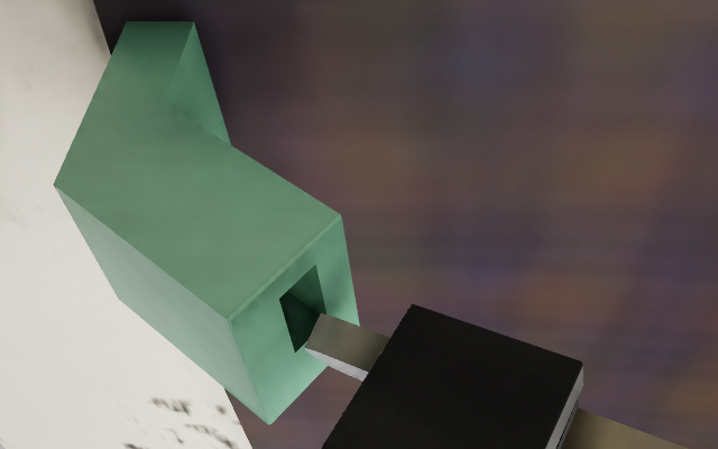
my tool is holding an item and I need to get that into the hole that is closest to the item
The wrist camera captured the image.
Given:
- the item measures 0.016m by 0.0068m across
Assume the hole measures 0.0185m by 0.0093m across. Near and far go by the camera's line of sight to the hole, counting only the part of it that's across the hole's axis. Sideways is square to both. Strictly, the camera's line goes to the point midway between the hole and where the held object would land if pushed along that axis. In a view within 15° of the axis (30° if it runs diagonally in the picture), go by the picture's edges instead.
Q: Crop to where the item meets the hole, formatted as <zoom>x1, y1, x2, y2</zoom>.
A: <zoom>230, 240, 430, 440</zoom>
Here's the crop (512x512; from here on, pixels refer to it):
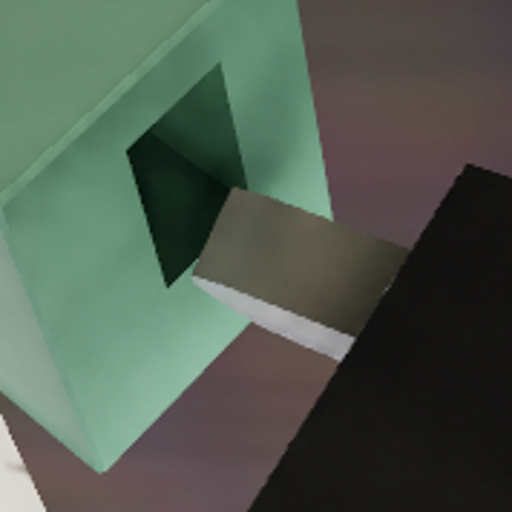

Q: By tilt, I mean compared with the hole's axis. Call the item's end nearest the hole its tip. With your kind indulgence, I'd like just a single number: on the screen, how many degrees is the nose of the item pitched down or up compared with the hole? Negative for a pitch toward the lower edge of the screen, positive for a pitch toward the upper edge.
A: -13°

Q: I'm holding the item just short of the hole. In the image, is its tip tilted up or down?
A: Down

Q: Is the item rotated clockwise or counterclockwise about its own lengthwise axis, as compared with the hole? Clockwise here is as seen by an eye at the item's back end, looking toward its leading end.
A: Counterclockwise

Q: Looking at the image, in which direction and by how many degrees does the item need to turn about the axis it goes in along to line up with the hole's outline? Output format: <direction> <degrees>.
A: clockwise 19

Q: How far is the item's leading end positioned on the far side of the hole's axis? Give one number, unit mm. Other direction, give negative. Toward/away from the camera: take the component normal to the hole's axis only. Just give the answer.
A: 6.1

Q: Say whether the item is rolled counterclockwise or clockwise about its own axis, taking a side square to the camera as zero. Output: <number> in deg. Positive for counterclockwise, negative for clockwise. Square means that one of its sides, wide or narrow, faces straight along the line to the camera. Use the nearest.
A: -8

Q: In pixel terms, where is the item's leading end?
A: (230, 251)

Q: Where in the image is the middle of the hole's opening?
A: (192, 179)

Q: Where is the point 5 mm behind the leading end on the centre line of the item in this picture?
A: (287, 274)

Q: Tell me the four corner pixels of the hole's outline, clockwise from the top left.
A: (125, 150), (220, 60), (251, 204), (166, 289)

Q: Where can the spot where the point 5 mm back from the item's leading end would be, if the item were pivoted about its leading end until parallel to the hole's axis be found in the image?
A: (280, 289)
